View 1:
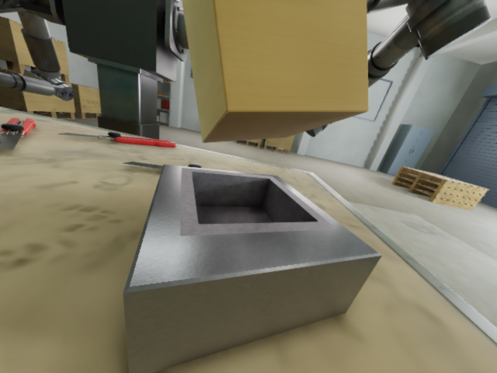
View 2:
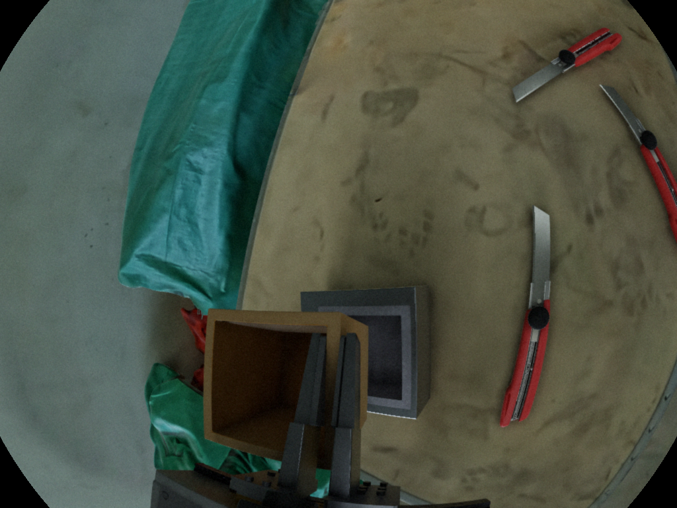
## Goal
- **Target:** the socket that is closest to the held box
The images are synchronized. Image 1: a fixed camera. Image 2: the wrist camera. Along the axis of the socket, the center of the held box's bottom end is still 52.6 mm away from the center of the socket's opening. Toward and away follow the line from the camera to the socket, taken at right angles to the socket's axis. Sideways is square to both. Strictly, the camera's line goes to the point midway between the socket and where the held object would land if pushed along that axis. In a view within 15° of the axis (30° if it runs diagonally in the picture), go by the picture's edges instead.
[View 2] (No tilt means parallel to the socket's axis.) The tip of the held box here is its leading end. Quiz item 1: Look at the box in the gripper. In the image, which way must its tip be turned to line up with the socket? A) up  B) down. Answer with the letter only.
A

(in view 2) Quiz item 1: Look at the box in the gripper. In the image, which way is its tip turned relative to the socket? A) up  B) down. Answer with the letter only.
B

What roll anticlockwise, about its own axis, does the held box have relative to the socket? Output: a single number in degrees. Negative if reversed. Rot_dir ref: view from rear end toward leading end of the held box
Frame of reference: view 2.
1.4

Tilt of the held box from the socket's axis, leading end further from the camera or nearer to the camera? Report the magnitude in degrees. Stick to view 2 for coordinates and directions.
further, 22.9°

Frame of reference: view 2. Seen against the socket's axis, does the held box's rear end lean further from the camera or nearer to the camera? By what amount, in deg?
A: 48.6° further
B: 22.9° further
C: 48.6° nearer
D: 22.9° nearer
D

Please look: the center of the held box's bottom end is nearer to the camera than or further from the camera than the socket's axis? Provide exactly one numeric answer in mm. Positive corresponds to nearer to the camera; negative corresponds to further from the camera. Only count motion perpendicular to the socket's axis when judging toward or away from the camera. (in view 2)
-10.2

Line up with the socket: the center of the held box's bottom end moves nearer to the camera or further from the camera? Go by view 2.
nearer
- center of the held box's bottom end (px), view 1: (269,130)
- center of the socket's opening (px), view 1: (246,193)
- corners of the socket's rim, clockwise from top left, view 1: (191,171), (269,178), (318,221), (198,224)
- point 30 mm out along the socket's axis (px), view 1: (254,158)
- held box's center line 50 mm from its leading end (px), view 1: (261,49)
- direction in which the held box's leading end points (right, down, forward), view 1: [0.11, 0.98, 0.13]
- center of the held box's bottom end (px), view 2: (321,371)
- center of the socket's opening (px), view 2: (361,356)
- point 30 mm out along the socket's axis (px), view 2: (345,364)
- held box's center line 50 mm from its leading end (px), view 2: (298,378)
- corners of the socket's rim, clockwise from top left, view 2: (325,314), (400,315), (401,400), (329,388)
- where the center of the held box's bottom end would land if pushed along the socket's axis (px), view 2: (352,357)
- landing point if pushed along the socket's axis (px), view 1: (252,199)

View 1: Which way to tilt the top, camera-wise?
Toward the camera.

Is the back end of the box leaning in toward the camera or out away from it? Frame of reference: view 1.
away
